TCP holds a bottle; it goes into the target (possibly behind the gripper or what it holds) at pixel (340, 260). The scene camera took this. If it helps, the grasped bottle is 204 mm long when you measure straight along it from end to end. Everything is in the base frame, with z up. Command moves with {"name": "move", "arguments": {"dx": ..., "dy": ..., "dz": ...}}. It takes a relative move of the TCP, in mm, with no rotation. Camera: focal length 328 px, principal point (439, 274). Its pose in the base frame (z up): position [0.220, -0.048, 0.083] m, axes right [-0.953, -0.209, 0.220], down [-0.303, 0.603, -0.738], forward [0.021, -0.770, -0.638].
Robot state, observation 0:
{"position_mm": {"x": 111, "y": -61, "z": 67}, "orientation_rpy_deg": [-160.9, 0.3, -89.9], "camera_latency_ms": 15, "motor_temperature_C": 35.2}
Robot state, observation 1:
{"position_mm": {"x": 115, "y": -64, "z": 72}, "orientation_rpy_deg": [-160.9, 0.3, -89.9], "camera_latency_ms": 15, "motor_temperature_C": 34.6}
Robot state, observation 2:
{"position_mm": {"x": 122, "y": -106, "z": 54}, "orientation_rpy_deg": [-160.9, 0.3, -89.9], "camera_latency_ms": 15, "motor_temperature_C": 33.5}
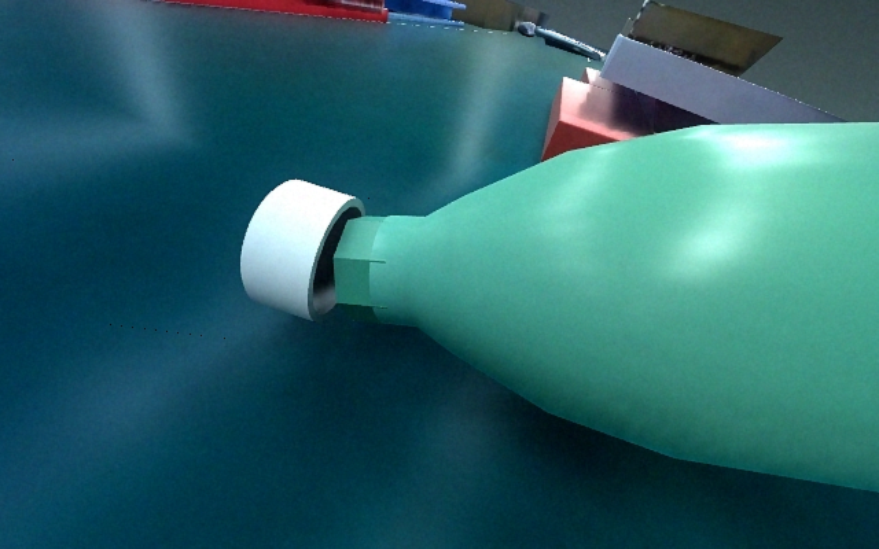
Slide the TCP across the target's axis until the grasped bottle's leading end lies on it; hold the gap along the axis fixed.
{"name": "move", "arguments": {"dx": 0, "dy": 0, "dz": 0}}
